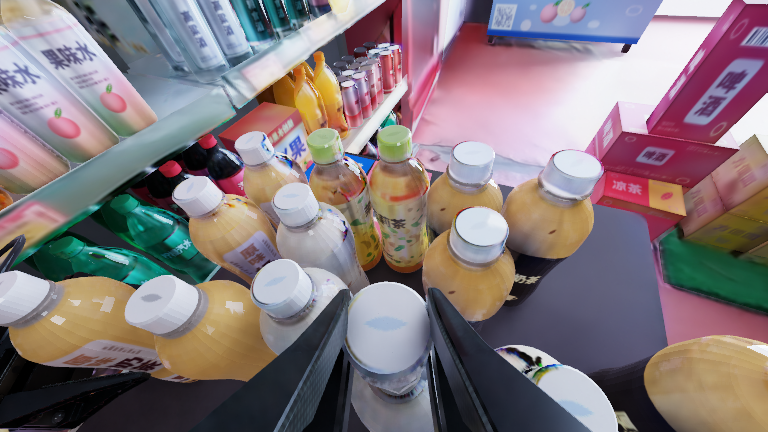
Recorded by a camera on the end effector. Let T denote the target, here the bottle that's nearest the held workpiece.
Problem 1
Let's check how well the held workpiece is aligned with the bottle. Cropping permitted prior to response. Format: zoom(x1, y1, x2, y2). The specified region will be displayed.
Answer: zoom(330, 280, 470, 420)
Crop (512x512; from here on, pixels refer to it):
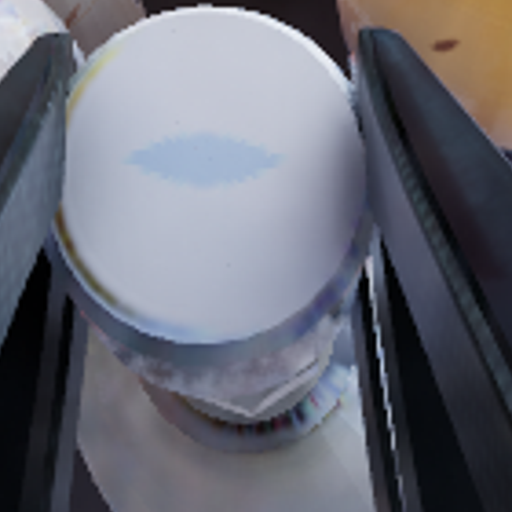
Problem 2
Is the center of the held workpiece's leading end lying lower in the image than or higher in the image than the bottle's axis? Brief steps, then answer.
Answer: Lower end at (215, 219), bottle at (235, 287)
Gap along the axis ≈ 30.5 mm
Pushed straight on, it lands at (230, 274)
Its miss has a component of 12.8 px up in the image
Scale that way ≈ 8.82 px/mm
Offset = 12.8 / 8.82 = 1.5 mm
Final answer: Higher
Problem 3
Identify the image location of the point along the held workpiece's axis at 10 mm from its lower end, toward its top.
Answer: (209, 189)
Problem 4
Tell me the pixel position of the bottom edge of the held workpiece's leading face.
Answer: (217, 400)
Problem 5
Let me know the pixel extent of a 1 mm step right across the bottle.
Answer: 7.9
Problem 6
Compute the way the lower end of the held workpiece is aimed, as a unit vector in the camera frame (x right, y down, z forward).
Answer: [0.07, 0.65, 0.76]
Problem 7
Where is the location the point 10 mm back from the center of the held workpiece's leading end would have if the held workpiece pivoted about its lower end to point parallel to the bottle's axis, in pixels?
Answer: (209, 194)
